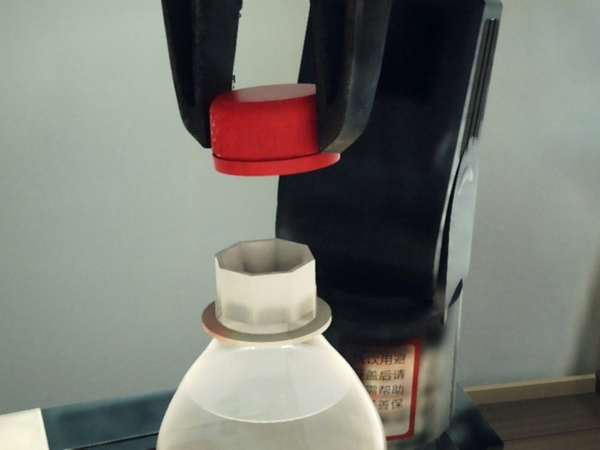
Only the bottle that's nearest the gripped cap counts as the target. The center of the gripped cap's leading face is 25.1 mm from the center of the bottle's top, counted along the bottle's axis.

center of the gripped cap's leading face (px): [277, 161]
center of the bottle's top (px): [264, 256]
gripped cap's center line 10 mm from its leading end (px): [273, 121]
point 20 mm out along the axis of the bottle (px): [261, 181]
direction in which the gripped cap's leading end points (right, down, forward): [0.08, 0.96, 0.26]
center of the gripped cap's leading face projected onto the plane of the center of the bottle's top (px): [280, 257]
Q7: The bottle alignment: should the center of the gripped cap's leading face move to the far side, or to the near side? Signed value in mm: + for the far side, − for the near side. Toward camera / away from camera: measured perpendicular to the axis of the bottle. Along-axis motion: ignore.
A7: 0.8
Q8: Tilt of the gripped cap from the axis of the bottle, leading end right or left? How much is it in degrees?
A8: 3° right
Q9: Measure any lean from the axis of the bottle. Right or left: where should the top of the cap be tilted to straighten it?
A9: right
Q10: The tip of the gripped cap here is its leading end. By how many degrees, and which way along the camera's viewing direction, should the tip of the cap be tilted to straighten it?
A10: 6° away from the camera
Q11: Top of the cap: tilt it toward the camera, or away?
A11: Toward
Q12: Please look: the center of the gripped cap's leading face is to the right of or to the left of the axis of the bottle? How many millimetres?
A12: 4.0 mm right
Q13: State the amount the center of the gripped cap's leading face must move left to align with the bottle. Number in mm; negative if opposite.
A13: 4.0
